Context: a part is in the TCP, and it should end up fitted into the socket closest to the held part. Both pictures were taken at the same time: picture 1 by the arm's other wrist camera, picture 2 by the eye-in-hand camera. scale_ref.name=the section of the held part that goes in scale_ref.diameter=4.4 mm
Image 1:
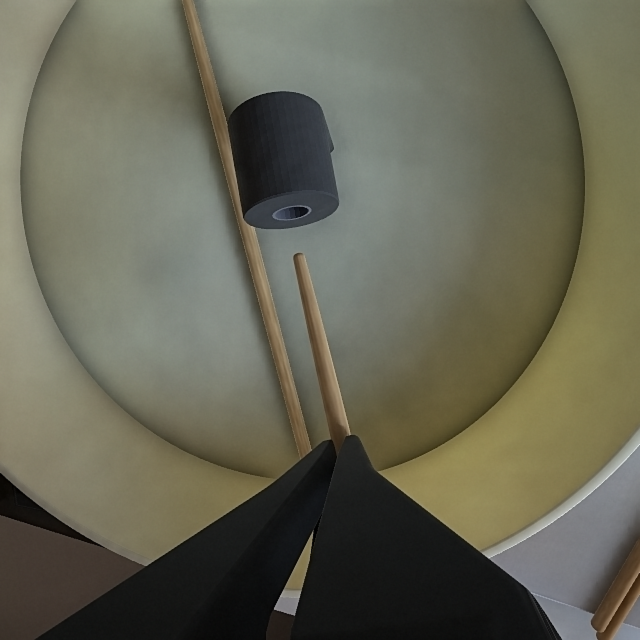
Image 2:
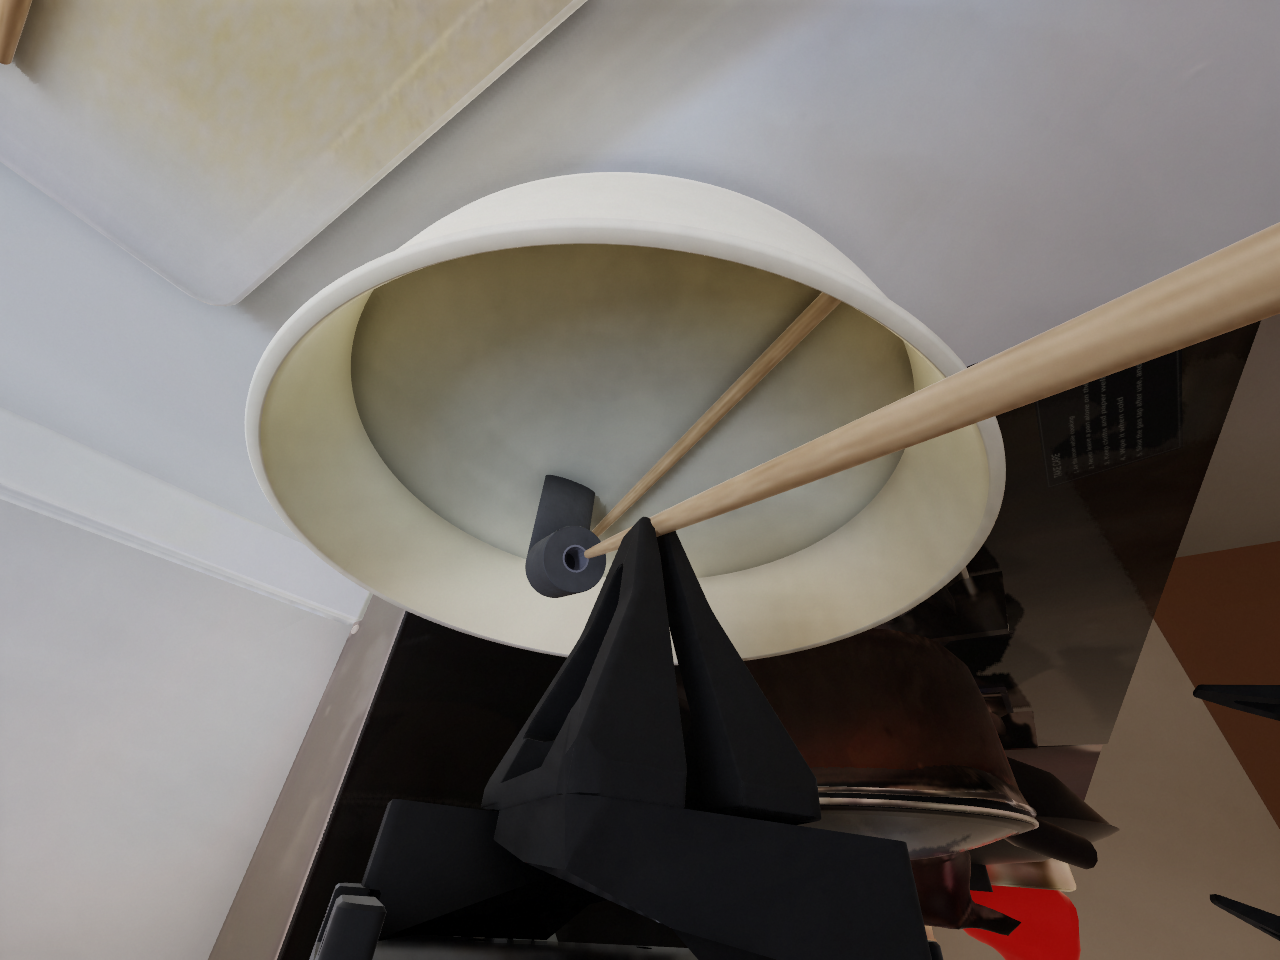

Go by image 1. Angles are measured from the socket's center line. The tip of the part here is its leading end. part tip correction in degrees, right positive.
3
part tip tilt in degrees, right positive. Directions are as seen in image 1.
-3
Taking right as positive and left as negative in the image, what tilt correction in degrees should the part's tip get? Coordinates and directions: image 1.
3°
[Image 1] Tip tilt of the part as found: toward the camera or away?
As found, the tip is tilted 3° away from the camera.
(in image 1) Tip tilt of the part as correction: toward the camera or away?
As correction, the tip should be tilted 3° toward the camera.
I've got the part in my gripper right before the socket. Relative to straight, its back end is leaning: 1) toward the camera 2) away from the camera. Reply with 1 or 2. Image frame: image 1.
1
